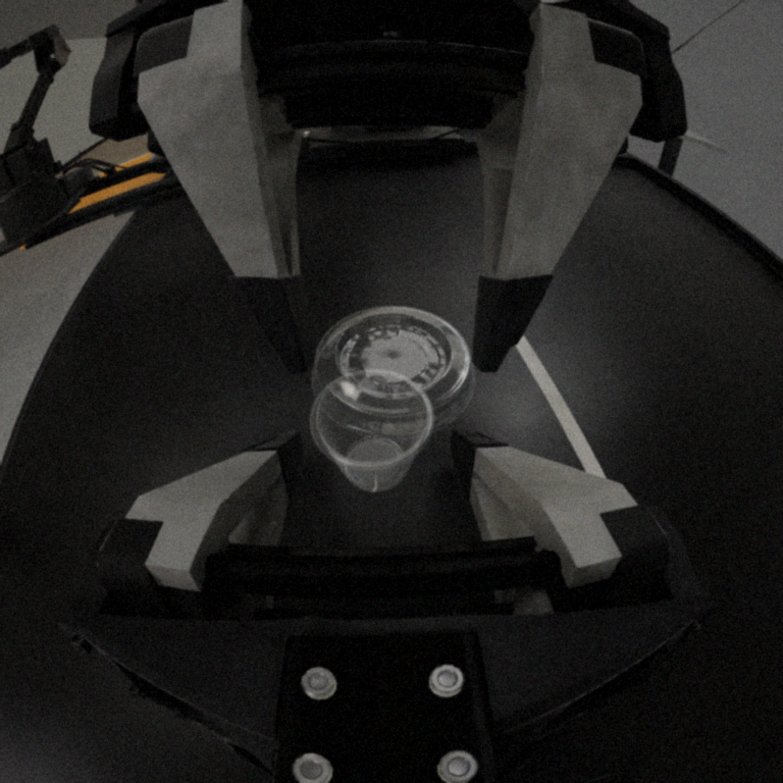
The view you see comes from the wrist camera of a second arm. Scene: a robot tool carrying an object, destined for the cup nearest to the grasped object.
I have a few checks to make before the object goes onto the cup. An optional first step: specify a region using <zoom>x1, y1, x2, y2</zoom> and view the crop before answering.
<zoom>240, 240, 530, 530</zoom>
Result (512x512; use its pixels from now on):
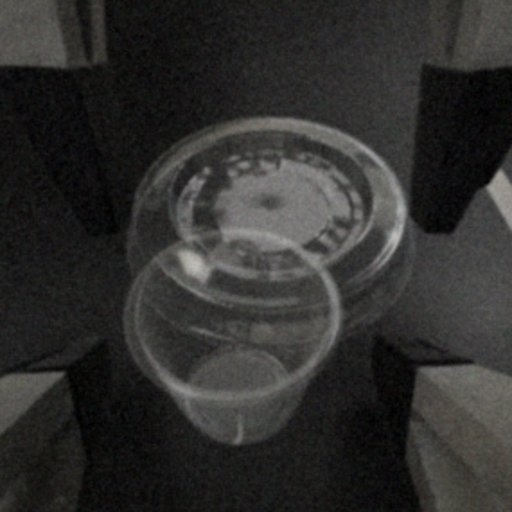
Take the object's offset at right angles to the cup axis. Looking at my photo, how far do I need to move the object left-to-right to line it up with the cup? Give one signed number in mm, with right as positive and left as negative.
-7.5 mm
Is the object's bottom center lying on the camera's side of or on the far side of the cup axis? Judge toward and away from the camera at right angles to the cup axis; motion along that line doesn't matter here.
camera's side
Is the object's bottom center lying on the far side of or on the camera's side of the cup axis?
camera's side
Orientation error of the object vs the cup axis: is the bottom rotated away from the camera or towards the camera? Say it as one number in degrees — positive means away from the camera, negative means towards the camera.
0
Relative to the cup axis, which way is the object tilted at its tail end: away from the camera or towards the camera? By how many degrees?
0°
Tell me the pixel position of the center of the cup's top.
[232, 306]
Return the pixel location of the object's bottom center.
[271, 230]
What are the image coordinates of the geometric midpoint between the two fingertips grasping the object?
[271, 217]
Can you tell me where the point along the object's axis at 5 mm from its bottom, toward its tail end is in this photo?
[271, 208]
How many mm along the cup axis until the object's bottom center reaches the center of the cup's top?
26.8 mm
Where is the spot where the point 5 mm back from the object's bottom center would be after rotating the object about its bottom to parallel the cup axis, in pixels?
[271, 208]
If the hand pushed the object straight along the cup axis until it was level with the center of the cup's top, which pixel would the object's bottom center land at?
[271, 325]
